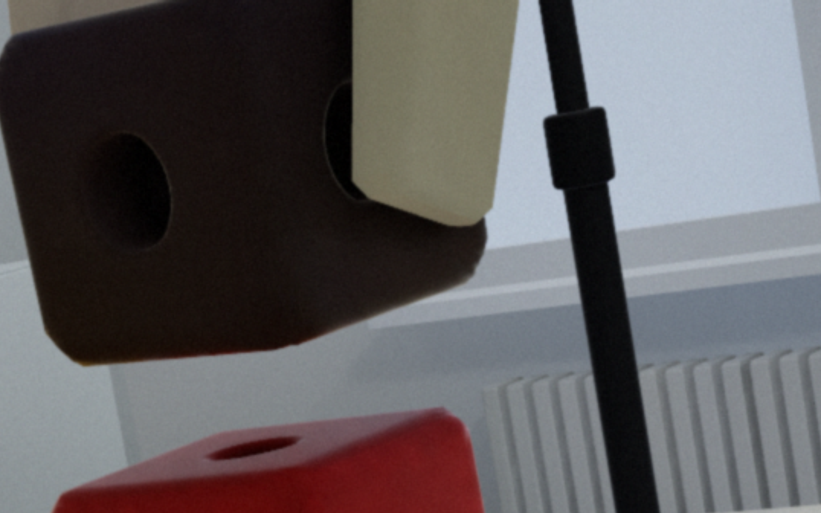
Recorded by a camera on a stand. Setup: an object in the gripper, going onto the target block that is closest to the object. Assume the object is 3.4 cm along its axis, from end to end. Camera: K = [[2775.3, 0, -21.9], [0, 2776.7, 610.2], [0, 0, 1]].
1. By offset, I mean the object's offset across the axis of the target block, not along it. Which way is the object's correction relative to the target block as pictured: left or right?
Left
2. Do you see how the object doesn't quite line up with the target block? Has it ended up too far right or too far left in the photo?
It's ended up too far right.
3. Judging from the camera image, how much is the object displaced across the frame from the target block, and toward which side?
4.0 mm toward the right
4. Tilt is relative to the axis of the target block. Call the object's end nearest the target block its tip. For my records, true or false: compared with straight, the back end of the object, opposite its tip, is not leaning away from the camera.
True
